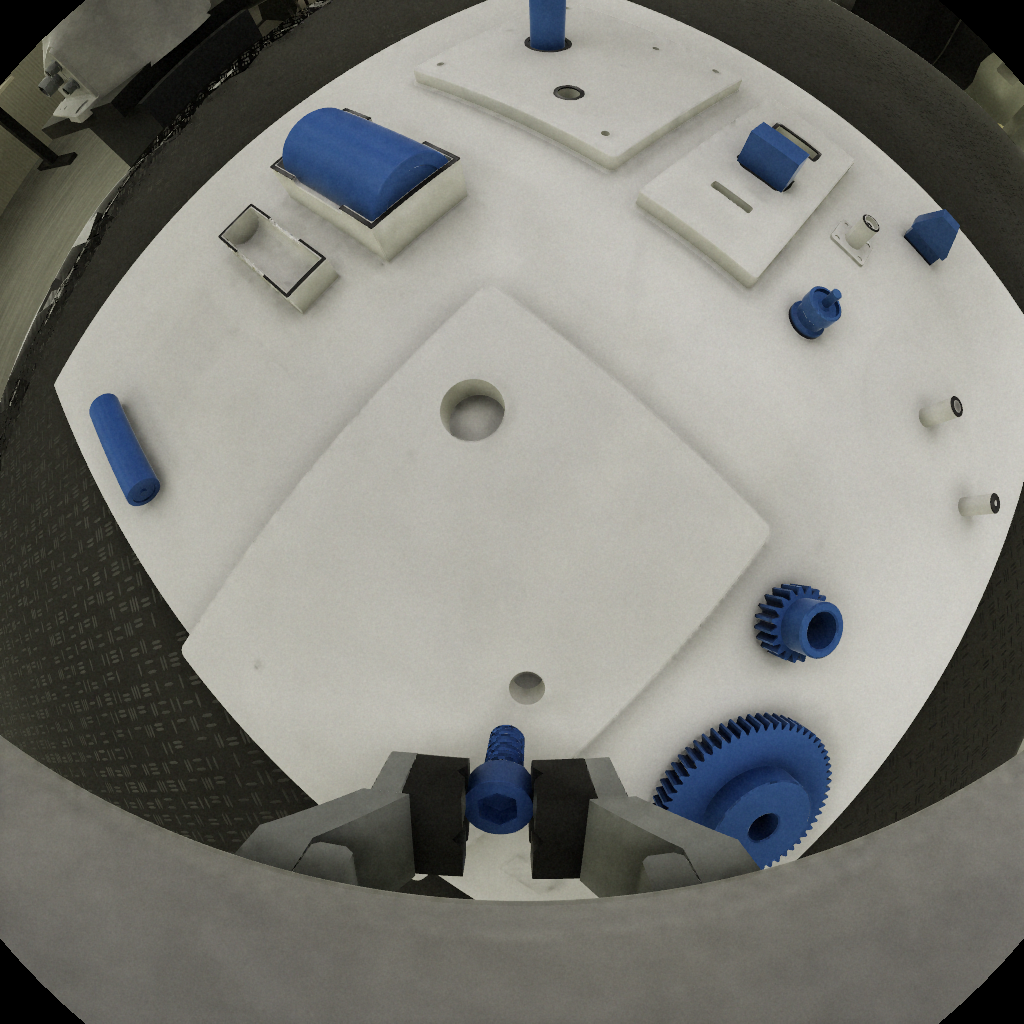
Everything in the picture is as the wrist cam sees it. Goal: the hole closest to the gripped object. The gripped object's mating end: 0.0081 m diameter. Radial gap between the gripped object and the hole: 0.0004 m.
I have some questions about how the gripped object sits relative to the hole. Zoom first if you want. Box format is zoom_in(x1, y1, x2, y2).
zoom_in(390, 640, 620, 870)
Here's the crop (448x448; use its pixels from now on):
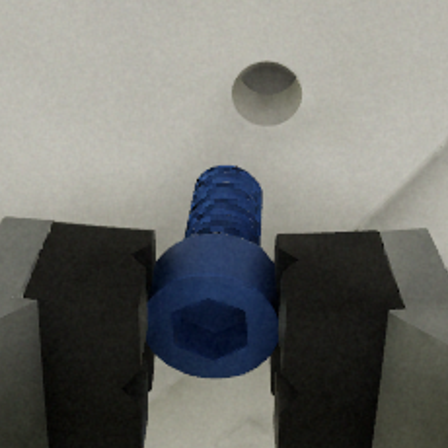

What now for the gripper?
Tilt the gripped object's rear end 3.3 degrees towards the camera, pivoting on its leading end. Shift the gripped object 3.5 mm right and 8.5 mm towards the camera. Then slide it straight in.
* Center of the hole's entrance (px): [266, 94]
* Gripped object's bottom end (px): [228, 193]
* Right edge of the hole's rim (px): [301, 97]
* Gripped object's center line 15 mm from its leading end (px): [220, 258]
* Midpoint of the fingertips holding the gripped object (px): [214, 283]
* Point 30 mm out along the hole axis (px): [262, 186]
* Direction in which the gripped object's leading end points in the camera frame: [0.05, 0.01, 1.00]
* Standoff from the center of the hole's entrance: 14.1 mm
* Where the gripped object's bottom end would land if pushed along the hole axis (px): [234, 150]
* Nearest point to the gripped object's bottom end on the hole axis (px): [265, 131]
